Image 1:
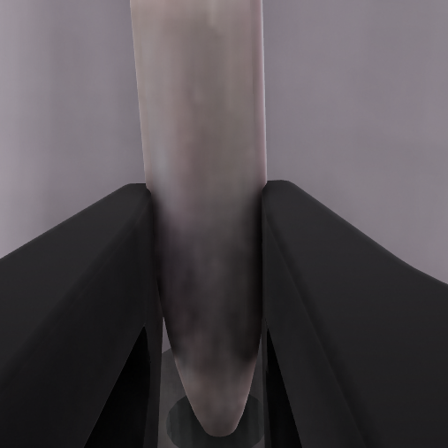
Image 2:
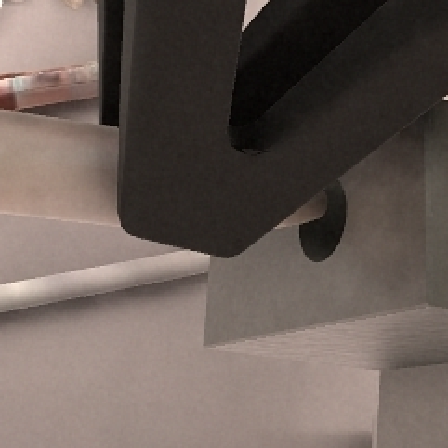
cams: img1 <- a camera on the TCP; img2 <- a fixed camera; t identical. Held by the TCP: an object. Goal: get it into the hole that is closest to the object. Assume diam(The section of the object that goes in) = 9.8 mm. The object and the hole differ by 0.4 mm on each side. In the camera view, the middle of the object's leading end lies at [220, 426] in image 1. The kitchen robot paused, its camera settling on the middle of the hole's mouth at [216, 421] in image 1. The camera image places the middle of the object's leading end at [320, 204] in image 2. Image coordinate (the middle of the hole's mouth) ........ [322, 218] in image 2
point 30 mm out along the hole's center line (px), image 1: [201, 166]
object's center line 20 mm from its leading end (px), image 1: [210, 254]
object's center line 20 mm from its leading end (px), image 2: [169, 183]
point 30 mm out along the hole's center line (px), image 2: [94, 172]
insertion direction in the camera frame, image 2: [0.87, 0.23, 0.43]
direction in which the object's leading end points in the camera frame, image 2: [0.90, 0.16, 0.41]
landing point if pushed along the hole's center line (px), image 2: [326, 205]
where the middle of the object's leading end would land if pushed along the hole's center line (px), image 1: [220, 432]
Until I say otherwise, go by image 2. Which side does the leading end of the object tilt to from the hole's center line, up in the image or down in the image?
up
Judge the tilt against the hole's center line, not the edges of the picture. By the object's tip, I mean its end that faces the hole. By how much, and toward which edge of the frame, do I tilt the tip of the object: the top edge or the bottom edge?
4° toward the bottom edge
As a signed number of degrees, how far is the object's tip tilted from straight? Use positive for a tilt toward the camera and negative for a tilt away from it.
+2°
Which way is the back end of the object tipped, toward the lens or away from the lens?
Away from the lens
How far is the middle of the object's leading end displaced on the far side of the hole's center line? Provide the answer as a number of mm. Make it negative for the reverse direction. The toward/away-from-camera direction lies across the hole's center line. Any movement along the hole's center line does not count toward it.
-0.5
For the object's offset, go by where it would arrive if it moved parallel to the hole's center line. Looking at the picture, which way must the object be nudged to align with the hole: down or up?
Down
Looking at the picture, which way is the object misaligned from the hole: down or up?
Up
